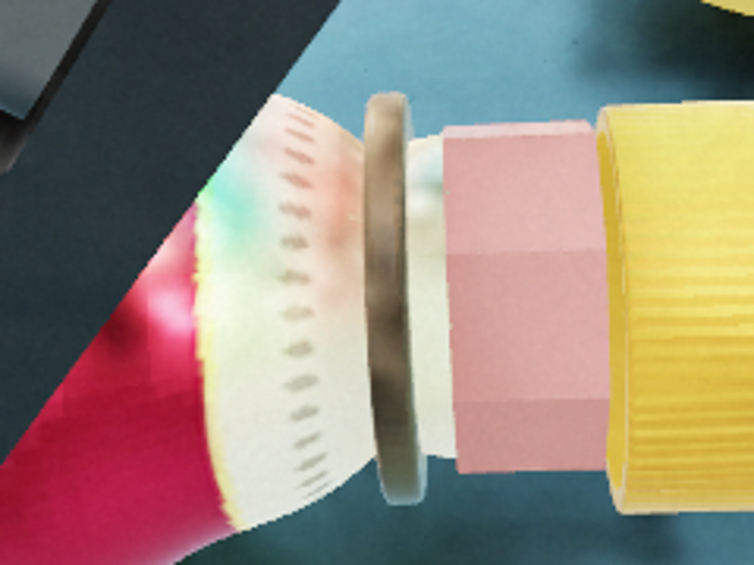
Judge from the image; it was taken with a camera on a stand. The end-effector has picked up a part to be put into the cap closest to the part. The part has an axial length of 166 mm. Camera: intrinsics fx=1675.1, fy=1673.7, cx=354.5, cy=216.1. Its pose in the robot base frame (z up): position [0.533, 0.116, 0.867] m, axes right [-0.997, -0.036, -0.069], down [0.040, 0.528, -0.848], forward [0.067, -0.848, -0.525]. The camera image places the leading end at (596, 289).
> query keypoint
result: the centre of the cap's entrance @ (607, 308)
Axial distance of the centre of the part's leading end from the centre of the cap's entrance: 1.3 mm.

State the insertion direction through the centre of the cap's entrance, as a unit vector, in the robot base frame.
[-1.00, 0.00, 0.00]
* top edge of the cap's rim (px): (600, 128)
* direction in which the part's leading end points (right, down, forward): [1.00, -0.04, -0.08]
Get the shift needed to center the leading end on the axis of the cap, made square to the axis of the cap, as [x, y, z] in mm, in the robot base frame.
[0.0, -2.6, -3.9]
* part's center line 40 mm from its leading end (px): (150, 307)
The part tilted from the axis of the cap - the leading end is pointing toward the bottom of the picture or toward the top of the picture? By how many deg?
0 degrees
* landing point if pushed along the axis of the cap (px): (611, 289)
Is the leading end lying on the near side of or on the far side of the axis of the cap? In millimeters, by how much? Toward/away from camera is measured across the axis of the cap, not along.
Hard to tell from this view: somewhere between 9 mm to the near side and 6 mm to the far side. A closer look or another angle would help.
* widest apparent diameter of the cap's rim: 360 px
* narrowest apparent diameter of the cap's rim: 30 px
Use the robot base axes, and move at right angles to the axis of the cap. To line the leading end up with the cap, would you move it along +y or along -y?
-y
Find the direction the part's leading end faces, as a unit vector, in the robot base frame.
[-1.00, 0.01, 0.01]
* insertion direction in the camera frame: [1.00, -0.04, -0.07]
